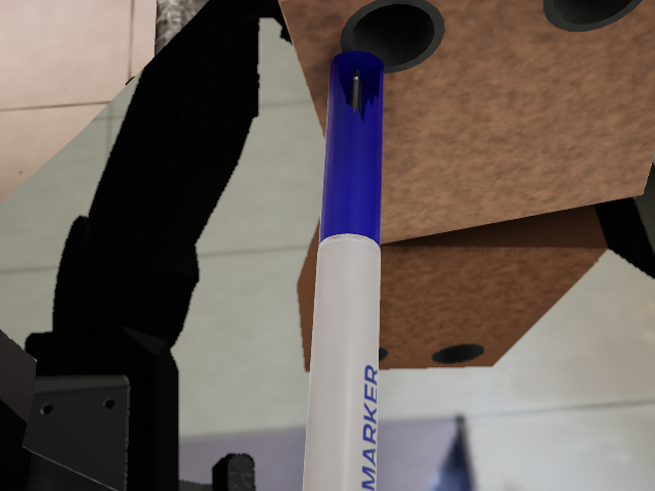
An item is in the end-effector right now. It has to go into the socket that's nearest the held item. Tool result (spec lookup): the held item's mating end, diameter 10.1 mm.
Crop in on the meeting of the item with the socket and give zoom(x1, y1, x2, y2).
zoom(210, 0, 540, 330)
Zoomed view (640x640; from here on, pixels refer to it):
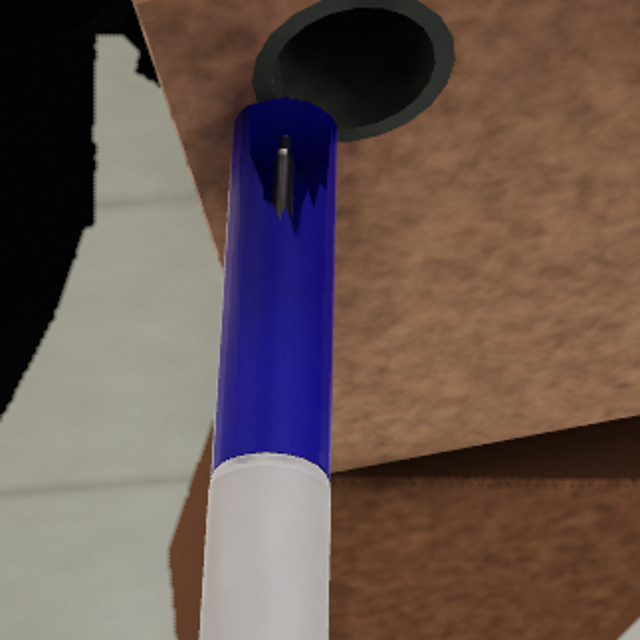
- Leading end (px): [285, 131]
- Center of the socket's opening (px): [353, 71]
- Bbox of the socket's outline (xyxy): [271, 7, 435, 128]
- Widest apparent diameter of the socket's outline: 166 px
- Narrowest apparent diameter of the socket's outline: 117 px
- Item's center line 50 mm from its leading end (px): [265, 607]
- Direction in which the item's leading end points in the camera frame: [0.05, -0.88, 0.47]

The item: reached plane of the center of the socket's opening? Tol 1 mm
Yes
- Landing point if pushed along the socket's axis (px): [283, 124]
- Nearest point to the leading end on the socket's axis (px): [355, 78]

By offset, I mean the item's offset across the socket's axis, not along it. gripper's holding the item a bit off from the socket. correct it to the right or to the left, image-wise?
to the right

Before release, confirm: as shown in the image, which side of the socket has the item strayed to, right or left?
Left

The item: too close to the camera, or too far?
Too far

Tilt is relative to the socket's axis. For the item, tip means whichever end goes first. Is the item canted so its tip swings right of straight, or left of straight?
Right

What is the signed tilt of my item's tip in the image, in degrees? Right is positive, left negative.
9°
